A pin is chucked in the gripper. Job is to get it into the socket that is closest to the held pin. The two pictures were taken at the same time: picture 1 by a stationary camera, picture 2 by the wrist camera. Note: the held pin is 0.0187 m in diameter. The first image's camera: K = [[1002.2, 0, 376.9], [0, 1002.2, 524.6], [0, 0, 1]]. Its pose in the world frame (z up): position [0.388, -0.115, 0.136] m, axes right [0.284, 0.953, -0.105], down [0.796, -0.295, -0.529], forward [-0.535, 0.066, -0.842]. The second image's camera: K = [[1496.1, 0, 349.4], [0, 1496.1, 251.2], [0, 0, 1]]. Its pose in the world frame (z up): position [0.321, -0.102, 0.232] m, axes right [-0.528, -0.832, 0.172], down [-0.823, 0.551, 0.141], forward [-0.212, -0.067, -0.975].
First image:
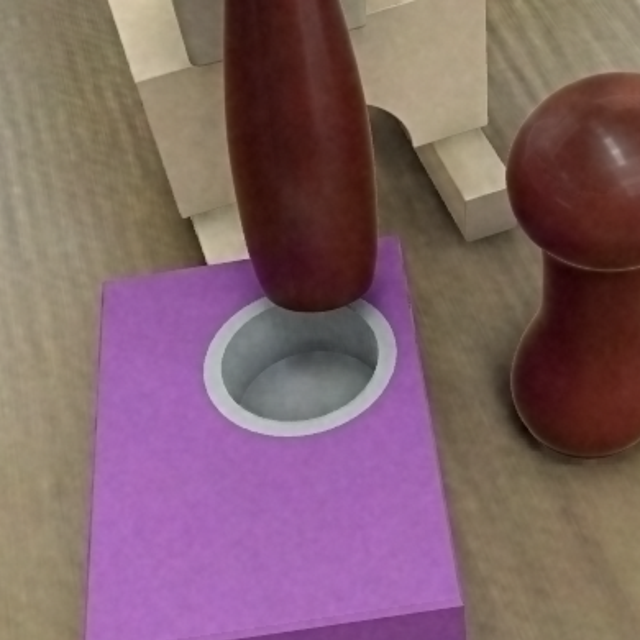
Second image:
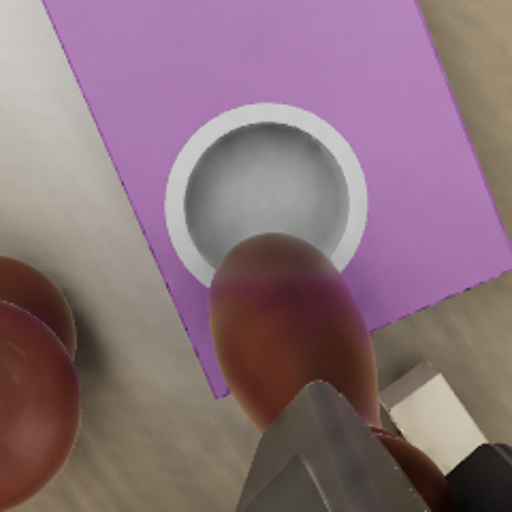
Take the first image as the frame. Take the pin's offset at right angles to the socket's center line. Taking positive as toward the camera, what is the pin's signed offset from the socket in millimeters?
-9.5 mm
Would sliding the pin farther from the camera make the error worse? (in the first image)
Yes
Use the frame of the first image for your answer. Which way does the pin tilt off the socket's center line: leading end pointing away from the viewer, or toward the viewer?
toward
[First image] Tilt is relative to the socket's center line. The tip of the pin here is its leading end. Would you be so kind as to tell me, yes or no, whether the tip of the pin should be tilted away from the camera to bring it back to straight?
Yes
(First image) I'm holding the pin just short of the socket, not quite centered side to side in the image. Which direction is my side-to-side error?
Rightward.
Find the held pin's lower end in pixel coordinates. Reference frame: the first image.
(318, 282)
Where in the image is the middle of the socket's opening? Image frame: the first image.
(299, 358)
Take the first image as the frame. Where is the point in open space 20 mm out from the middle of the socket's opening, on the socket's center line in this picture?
(272, 252)
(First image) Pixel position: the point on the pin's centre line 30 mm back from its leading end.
(290, 71)
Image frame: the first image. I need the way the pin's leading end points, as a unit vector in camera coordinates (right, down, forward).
[0.07, 0.69, 0.72]
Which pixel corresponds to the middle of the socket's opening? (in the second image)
(267, 205)
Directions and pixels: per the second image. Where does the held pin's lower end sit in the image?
(270, 288)
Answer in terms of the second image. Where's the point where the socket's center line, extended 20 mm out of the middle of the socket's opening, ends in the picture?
(286, 223)
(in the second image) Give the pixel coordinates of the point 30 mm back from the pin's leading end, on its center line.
(307, 380)
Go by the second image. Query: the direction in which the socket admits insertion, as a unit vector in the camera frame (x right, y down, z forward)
[-0.17, -0.14, 0.98]
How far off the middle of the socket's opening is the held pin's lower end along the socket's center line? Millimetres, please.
4.4 mm
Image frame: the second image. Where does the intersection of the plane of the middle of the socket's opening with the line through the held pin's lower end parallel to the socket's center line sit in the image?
(267, 283)
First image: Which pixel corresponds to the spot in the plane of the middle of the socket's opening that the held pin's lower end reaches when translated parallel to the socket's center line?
(322, 303)
